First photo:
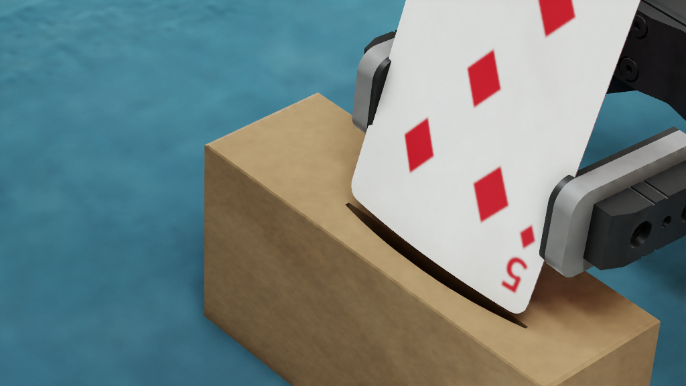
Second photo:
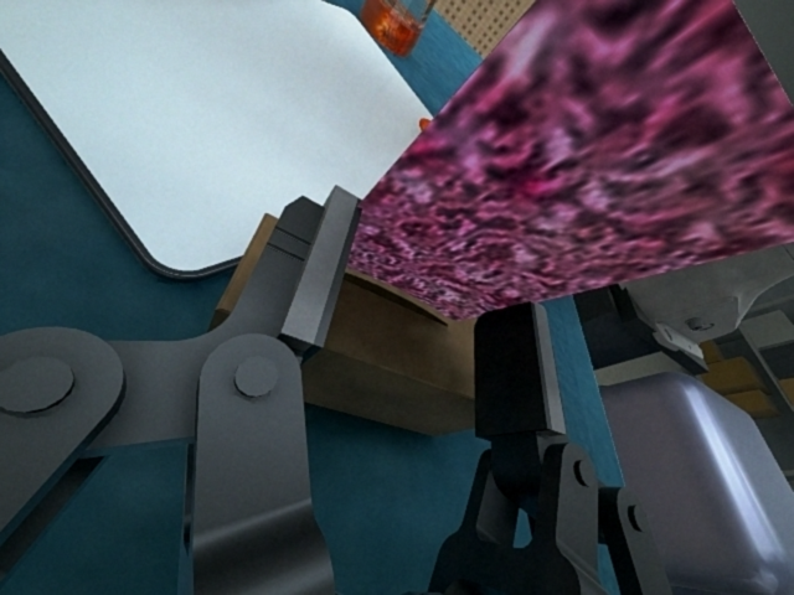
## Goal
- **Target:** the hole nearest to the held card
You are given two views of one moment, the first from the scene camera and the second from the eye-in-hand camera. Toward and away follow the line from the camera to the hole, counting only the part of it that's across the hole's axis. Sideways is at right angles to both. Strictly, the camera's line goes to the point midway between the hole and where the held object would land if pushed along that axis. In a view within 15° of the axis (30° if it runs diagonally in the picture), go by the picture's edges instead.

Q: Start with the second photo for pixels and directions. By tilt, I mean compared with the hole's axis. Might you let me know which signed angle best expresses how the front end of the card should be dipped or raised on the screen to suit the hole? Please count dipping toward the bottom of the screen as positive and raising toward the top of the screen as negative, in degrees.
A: +8°

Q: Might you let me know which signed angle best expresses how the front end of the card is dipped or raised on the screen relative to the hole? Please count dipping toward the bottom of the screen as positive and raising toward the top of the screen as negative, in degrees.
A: -8°

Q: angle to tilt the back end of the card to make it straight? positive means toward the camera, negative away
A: -15°

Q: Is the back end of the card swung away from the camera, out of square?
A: No
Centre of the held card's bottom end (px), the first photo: [428, 254]
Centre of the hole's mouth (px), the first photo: [428, 266]
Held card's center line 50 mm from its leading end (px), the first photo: [497, 50]
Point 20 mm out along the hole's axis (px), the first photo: [434, 193]
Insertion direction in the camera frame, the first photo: [-0.04, 0.80, 0.60]
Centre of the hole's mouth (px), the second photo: [385, 293]
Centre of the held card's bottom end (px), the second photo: [391, 289]
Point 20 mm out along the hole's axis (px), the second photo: [421, 263]
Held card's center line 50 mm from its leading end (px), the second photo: [509, 233]
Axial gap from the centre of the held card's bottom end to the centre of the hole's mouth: 3 mm
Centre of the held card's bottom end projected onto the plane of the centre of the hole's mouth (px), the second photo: [386, 293]
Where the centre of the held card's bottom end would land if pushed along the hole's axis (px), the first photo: [427, 266]
